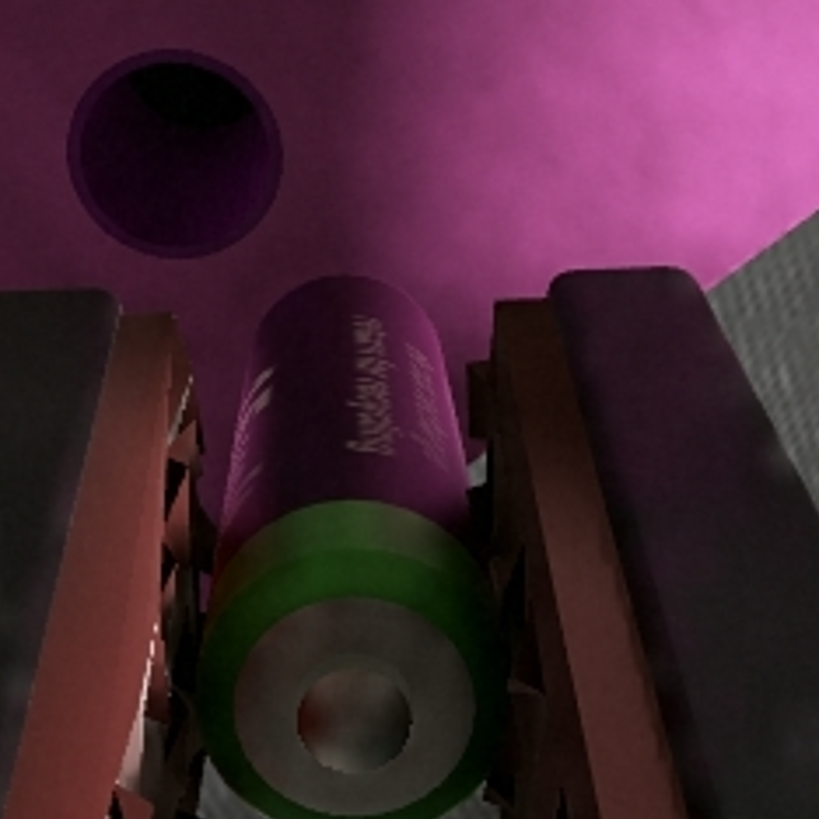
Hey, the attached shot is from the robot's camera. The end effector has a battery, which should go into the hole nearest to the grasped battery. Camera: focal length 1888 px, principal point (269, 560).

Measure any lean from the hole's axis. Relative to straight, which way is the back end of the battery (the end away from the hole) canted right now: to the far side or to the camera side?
Camera side
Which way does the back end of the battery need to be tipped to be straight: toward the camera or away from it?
The back end needs to be tipped away from the camera.
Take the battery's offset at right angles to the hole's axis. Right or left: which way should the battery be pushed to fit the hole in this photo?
It should be pushed to the left.
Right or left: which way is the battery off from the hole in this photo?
It's off to the right.
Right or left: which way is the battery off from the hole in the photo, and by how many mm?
Right, 11.8 mm
